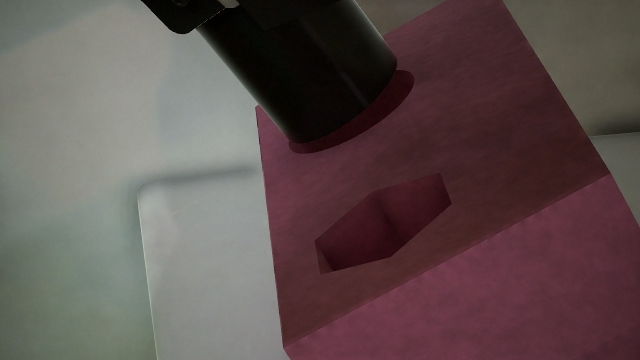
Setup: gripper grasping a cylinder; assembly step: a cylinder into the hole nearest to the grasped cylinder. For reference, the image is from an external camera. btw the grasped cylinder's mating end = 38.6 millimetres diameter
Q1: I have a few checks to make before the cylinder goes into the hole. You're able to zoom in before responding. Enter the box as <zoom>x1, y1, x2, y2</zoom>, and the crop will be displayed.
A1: <zoom>240, 0, 470, 230</zoom>
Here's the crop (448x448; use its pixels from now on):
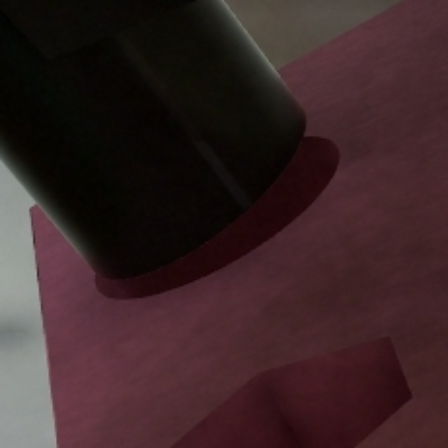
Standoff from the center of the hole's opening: 5 mm
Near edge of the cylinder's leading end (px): (223, 231)
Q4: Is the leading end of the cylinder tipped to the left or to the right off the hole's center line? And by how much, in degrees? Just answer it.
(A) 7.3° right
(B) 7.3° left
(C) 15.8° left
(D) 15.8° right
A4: A
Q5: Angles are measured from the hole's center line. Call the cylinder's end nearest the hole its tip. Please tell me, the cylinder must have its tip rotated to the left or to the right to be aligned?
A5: To the left.
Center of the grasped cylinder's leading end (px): (198, 190)
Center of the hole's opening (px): (216, 216)
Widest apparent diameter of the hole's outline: 279 px
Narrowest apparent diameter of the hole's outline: 92 px
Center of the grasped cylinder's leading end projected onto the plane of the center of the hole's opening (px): (214, 216)
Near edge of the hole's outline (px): (240, 257)
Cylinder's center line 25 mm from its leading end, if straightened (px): (112, 44)
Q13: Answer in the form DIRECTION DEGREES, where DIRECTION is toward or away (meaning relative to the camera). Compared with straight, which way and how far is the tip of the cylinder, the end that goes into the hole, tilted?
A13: away 1.6
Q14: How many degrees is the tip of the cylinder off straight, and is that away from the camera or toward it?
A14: 1.6°, away from the camera
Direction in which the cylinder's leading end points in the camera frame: [0.59, 0.72, 0.37]
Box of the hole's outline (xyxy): [94, 136, 339, 298]
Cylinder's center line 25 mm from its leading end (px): (94, 58)
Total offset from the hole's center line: 1 mm
